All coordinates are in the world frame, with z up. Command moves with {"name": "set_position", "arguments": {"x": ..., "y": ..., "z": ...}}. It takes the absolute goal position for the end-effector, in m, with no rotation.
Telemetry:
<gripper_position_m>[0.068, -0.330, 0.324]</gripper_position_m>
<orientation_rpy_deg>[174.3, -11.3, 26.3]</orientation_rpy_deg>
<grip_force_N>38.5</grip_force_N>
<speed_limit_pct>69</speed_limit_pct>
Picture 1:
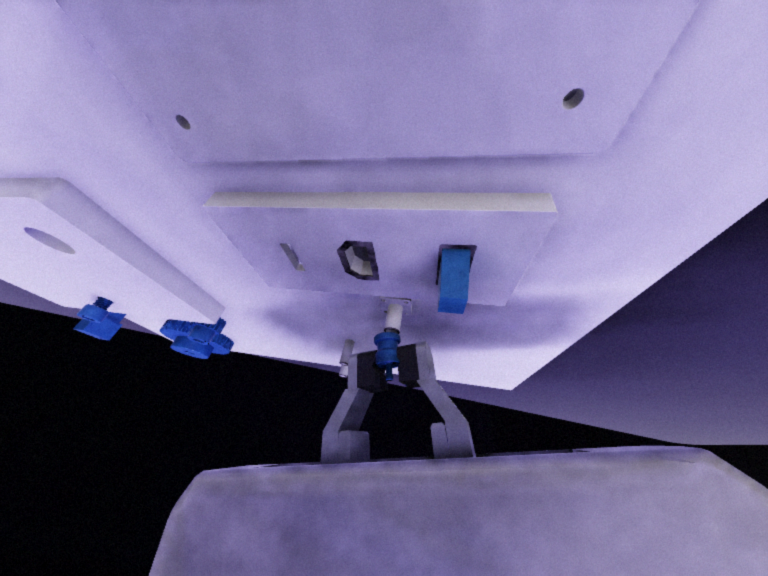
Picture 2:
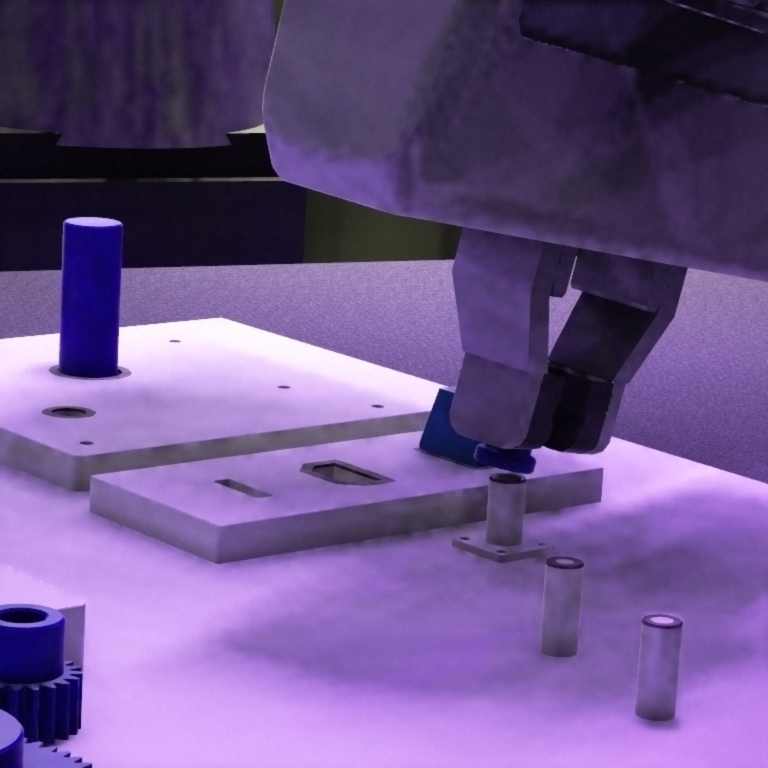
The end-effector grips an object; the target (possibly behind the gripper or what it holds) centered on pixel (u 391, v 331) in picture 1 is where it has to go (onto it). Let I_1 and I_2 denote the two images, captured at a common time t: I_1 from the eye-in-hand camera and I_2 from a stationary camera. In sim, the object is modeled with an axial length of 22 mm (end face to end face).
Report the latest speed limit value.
69%
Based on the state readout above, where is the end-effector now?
[0.068, -0.330, 0.324]
